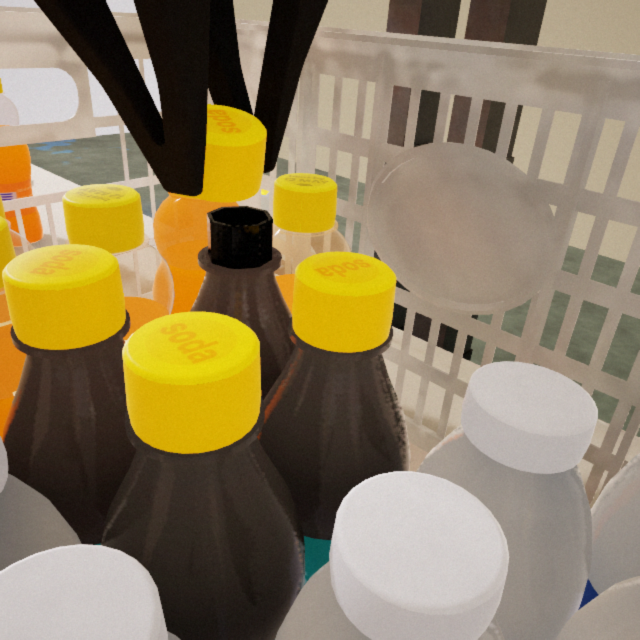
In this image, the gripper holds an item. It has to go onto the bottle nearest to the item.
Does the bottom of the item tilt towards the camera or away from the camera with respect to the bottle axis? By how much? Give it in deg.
12° away

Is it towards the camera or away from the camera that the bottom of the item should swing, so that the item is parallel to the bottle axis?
towards

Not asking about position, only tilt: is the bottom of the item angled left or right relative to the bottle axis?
left

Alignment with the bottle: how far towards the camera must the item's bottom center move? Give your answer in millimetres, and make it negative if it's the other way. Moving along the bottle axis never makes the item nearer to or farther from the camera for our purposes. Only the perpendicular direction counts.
-10.6
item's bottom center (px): (216, 180)
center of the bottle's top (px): (239, 215)
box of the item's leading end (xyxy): [171, 159, 260, 202]
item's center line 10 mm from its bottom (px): (218, 150)
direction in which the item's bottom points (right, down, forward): [-0.18, 0.75, 0.64]
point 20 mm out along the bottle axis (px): (239, 157)
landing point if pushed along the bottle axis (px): (217, 226)
